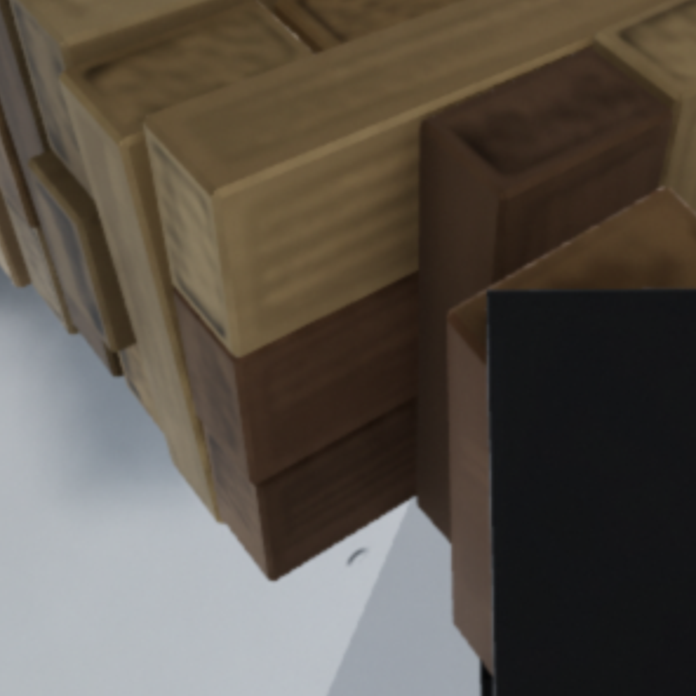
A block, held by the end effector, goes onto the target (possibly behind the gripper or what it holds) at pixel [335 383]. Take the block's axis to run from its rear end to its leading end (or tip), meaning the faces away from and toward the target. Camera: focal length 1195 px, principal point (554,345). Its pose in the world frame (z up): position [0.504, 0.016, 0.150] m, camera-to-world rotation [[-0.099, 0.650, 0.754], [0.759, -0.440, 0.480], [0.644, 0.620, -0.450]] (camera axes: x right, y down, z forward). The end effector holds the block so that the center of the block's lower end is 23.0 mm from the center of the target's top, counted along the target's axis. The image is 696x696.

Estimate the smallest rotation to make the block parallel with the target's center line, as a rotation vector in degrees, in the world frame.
[-2, -5, 0]

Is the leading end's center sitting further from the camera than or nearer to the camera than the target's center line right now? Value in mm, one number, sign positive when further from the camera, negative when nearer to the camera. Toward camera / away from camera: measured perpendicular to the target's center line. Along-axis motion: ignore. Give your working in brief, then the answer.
Leading end at (537,443), target at (335,383)
Gap along the axis ≈ 23.0 mm
Pushed straight on, it lands at (402,305)
Its miss has a component of 13.1 px nearer to the camera
Scale that way ≈ 5.0 px/mm
Offset = 13.1 / 5.0 = 2.6 mm
Answer: -2.6

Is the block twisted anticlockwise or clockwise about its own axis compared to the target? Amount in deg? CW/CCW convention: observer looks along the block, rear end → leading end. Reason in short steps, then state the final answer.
Across its leading end, its midline runs from (446,502) to (621,388)
Matched to the target, that would run from (447,496) to (619,395)
So it's rolled about 7° anticlockwise
Answer: 7 degrees anticlockwise

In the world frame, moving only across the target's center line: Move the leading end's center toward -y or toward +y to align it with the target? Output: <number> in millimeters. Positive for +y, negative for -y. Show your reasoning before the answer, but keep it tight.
Move to the right ≈ -11.2 mm, along [-0.43, 0.90, 0.00]
Move further from the camera ≈ 2.6 mm, along [0.90, 0.43, 0.00]
y: -11.2 × 0.9 + 2.6 × 0.43 = -9.0 mm
Answer: -9.0

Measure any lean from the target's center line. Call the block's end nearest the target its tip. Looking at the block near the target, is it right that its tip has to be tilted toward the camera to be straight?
No

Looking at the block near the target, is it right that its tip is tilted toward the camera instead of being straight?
Yes

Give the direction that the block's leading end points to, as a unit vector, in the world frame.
[-0.09, 0.03, -1.00]
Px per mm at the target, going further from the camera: 4.9
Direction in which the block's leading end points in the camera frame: [-0.61, -0.69, 0.39]
